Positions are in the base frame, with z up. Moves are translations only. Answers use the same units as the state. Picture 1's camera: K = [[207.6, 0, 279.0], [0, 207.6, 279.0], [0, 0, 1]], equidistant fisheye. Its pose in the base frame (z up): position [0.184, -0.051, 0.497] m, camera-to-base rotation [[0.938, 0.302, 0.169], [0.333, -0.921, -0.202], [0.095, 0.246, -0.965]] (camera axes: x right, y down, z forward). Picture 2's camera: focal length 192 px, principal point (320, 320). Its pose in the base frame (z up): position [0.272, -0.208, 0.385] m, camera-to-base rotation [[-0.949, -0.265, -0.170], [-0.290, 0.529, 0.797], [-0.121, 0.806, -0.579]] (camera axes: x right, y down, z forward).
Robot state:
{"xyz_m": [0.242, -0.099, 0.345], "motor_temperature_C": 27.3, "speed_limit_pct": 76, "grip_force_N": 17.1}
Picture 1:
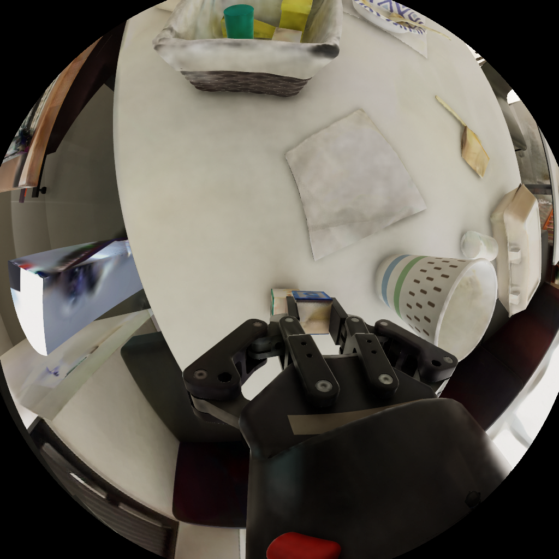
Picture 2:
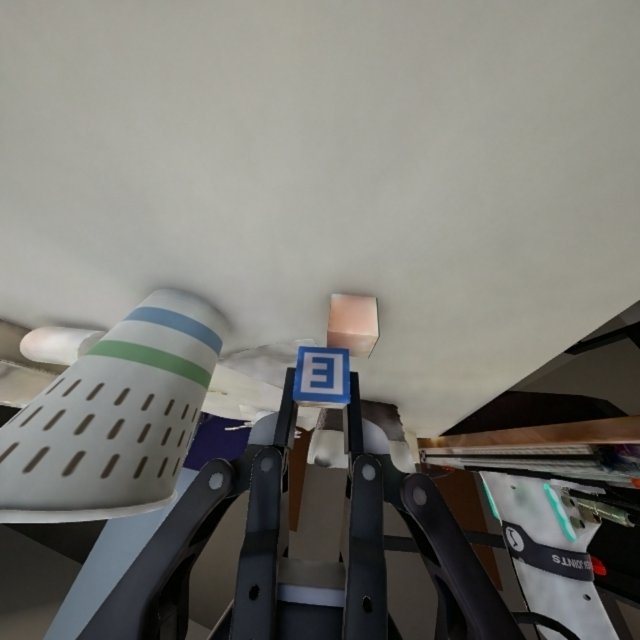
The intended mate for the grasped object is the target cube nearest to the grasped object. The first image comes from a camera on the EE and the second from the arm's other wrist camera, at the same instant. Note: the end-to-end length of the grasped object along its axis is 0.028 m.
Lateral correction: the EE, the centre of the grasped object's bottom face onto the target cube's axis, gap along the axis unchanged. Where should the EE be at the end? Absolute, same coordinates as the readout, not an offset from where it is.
[0.230, -0.111, 0.345]
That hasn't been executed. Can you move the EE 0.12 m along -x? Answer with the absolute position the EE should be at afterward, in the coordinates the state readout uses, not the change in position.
[0.122, -0.099, 0.345]
